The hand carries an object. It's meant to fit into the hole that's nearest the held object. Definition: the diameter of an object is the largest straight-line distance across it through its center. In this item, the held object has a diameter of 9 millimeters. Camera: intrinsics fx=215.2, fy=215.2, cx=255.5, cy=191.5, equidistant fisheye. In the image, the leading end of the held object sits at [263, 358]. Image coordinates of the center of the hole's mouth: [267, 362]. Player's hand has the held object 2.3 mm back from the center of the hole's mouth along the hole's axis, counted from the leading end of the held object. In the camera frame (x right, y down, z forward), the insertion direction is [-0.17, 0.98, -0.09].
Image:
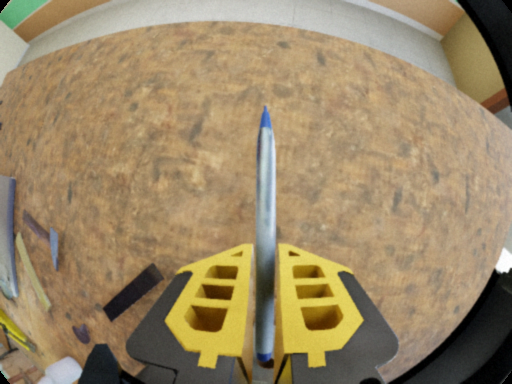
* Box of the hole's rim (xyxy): [257, 357, 276, 368]
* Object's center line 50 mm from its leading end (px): [265, 277]
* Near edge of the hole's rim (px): [266, 368]
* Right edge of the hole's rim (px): [277, 364]
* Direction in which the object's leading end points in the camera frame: [0.00, 1.00, -0.07]
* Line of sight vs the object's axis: 50°
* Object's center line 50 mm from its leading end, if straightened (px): [282, 277]
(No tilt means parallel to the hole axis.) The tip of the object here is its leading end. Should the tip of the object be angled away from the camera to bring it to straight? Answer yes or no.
no
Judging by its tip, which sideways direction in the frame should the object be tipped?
Left
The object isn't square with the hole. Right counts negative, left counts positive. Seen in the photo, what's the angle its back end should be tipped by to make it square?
-9°
